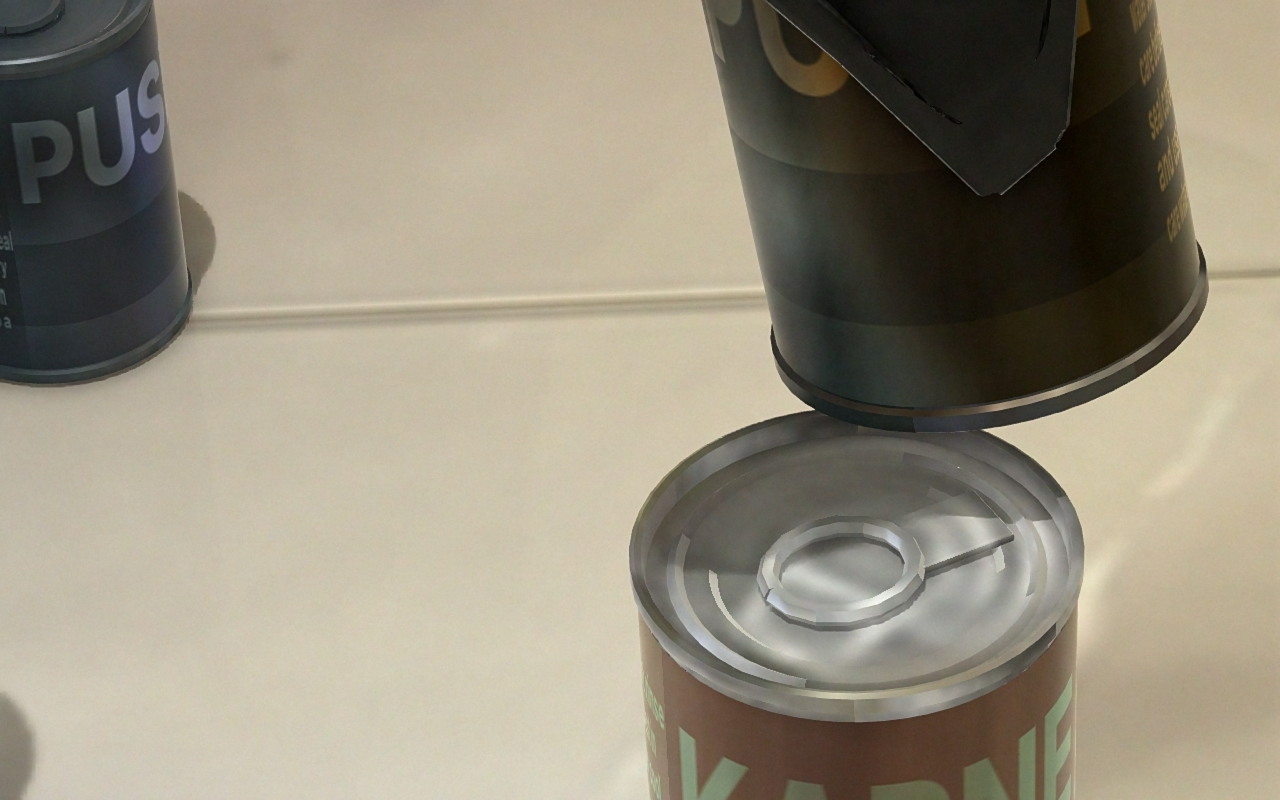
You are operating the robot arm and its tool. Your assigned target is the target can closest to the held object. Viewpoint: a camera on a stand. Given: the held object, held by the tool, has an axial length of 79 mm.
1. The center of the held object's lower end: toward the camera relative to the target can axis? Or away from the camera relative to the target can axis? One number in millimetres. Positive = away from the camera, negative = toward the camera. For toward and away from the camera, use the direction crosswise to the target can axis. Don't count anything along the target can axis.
33.0

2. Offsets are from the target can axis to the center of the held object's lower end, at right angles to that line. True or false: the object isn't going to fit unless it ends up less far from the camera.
True

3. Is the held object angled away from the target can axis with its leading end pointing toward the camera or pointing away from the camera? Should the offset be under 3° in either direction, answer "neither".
Toward

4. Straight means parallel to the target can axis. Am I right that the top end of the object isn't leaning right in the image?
Yes

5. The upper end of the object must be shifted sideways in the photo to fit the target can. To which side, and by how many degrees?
Right, 10°
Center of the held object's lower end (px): [990, 317]
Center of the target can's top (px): [856, 545]
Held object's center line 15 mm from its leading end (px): [969, 211]
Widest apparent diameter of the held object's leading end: 442 px
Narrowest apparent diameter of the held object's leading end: 214 px
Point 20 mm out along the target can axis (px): [853, 412]
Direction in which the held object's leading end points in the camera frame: [0.21, 0.85, 0.49]
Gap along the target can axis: 8.3 mm
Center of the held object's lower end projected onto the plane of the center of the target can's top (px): [990, 371]
